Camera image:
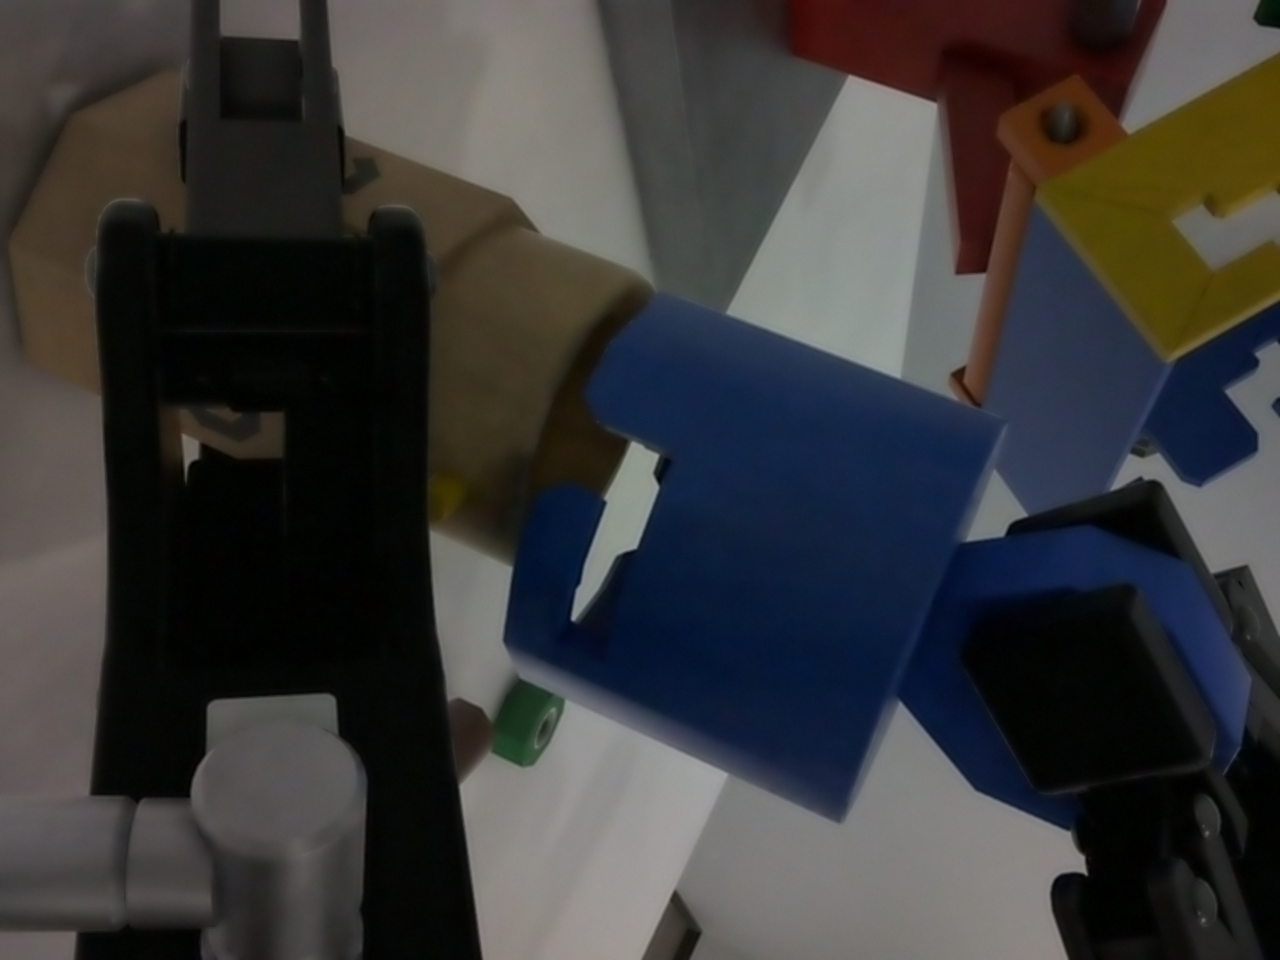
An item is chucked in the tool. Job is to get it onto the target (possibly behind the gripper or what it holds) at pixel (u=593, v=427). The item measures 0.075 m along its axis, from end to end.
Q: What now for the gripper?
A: Move the item 5.9 mm up in the image and 2.2 mm away from the camera. Then push it straight on.
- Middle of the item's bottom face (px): x=603, y=485
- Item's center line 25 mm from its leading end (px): x=796, y=565
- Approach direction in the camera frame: [-0.89, -0.38, 0.25]
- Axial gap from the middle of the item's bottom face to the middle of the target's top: 4.6 mm
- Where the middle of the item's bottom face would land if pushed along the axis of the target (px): x=569, y=470
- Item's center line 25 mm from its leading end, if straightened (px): x=795, y=566
